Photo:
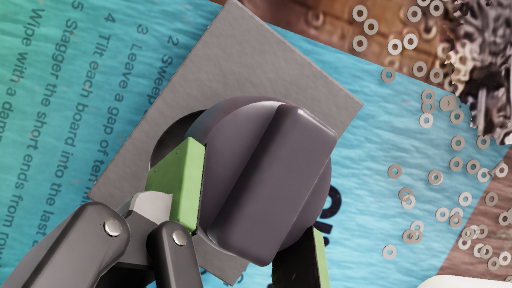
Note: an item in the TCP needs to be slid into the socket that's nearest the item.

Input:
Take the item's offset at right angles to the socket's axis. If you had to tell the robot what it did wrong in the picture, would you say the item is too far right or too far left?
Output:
I'd say it's too far right.
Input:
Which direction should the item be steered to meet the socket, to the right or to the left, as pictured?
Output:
It should be steered to the left.
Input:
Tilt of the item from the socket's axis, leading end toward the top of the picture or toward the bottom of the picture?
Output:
Up
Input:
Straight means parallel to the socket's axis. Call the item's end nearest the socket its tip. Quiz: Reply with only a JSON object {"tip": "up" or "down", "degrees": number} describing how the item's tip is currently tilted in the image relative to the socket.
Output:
{"tip": "up", "degrees": 2}
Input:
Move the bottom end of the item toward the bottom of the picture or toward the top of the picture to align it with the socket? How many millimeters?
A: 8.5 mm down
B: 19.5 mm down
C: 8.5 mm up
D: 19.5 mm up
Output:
A
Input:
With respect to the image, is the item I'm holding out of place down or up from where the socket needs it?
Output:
up
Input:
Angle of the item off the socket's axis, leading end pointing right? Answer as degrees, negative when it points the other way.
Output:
-15
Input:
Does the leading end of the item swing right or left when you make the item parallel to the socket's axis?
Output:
Right
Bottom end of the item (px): x=247, y=171
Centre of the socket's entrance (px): x=213, y=172
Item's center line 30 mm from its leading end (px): x=284, y=189
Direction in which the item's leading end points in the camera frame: [-0.45, -0.15, 0.88]
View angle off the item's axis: 28°
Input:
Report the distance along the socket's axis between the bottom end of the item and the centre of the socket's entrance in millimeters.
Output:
Hard to tell from nearly end-on: probably 37 to 60 mm. A side view would settle it.
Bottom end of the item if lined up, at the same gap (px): x=225, y=193
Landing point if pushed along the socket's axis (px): x=231, y=154
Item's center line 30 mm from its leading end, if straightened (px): x=263, y=188
